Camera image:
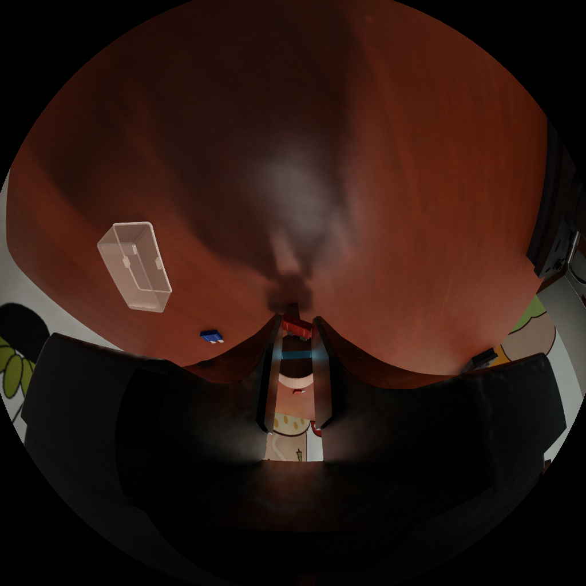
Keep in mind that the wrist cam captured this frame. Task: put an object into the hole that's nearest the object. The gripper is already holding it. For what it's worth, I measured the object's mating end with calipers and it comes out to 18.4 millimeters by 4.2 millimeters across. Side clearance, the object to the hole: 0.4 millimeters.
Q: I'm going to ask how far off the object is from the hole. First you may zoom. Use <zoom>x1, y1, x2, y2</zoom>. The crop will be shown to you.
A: <zoom>250, 280, 350, 380</zoom>
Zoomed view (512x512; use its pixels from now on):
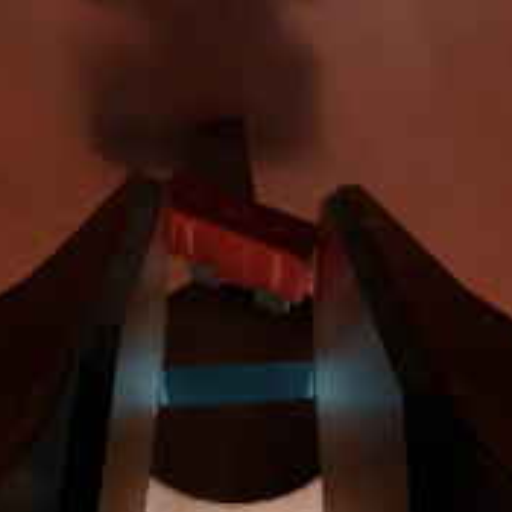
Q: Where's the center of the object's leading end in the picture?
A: (237, 295)
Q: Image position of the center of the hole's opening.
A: (236, 384)
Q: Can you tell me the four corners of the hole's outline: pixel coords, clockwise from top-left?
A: (160, 370), (310, 362), (314, 396), (161, 405)
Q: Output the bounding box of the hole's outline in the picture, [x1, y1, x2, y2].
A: [160, 362, 314, 405]
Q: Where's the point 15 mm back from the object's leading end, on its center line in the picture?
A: (238, 234)
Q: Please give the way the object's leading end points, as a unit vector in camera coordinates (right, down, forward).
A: [0.01, 0.66, 0.75]
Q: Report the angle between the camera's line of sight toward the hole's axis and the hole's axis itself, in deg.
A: 25°
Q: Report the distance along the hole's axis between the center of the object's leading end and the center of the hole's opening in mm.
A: 0.3 mm
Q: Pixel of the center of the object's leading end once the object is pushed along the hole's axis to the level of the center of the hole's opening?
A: (237, 296)
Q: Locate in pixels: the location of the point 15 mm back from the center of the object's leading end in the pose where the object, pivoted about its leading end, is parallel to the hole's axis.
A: (235, 233)
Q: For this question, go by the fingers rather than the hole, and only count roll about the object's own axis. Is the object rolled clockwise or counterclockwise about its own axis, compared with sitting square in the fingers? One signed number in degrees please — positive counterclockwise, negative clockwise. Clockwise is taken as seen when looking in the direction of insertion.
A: -23
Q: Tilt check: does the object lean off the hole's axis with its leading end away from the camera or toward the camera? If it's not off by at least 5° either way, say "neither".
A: neither
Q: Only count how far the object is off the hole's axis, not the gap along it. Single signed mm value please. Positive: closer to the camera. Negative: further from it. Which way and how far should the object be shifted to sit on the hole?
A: 12.9
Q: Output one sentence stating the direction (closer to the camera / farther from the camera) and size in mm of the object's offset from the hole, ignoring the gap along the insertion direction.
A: The object is 12.9 mm farther from the camera.
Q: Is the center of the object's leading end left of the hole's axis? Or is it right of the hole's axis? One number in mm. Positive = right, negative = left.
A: 0.5
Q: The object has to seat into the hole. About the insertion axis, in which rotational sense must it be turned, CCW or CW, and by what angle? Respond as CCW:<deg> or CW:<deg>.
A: CCW:28
